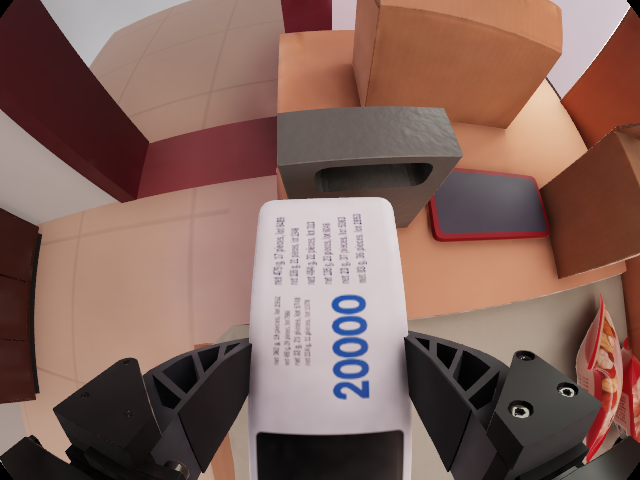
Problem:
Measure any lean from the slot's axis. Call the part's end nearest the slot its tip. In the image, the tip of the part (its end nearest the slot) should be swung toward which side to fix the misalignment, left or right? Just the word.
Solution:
left
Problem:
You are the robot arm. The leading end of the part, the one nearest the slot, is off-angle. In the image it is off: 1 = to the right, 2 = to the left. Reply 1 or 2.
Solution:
1
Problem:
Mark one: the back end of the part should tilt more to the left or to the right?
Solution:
right
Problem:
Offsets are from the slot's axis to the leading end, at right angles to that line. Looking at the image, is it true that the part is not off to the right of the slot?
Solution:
Yes
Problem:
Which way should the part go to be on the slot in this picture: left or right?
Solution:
right
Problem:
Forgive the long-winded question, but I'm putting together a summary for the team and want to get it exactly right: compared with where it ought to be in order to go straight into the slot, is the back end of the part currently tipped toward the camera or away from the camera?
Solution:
Toward
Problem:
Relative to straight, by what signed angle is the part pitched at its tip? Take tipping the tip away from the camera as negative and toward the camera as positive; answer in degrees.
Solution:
-9°
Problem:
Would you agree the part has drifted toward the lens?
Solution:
Yes
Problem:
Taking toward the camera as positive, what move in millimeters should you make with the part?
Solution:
-7.7 mm
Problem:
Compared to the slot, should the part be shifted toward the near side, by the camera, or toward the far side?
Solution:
Toward the far side, 7.7 mm.
